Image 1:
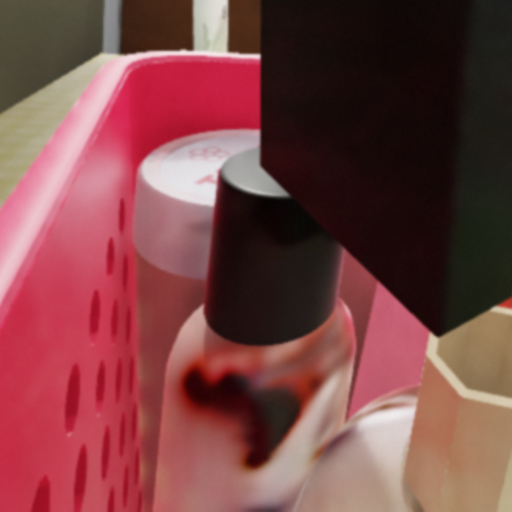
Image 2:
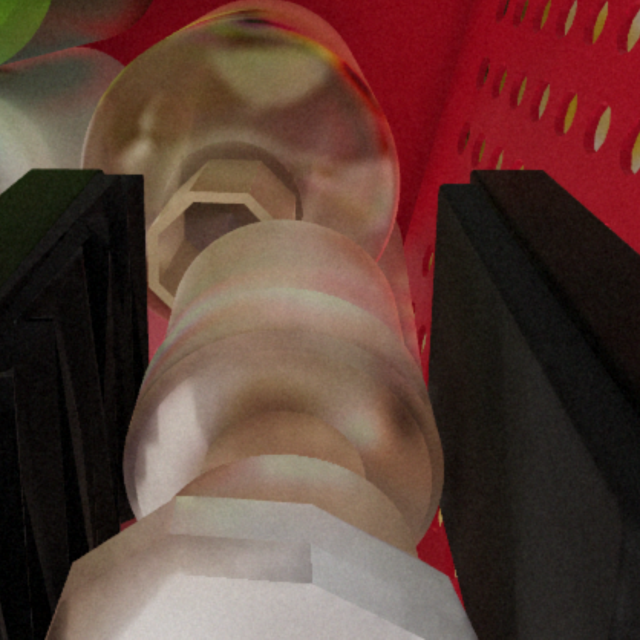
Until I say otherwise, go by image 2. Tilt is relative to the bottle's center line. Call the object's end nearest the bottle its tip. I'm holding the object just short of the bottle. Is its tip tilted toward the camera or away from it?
Toward the camera.
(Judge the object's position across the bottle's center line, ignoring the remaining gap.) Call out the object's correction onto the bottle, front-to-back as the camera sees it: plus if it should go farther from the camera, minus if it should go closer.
+3.2 mm
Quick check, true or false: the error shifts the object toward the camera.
True
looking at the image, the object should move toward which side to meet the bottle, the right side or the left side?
the left side
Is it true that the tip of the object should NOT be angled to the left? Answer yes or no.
yes
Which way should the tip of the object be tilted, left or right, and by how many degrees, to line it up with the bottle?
Right, 2 degrees
